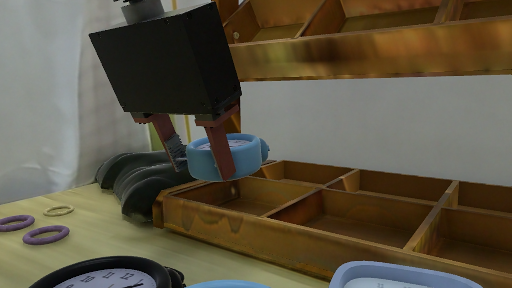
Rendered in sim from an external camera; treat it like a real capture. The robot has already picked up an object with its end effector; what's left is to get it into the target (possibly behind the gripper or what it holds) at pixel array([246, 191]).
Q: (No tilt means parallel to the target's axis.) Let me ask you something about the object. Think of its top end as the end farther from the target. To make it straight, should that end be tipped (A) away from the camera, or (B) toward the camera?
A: A
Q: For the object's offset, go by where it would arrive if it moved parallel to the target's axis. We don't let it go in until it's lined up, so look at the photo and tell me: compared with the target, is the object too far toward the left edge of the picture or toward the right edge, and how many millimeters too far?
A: Toward the left edge, 22.9 mm
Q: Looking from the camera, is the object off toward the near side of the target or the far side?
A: Far side
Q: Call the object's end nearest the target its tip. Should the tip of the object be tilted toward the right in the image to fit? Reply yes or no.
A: no
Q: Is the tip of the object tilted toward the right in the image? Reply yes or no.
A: yes
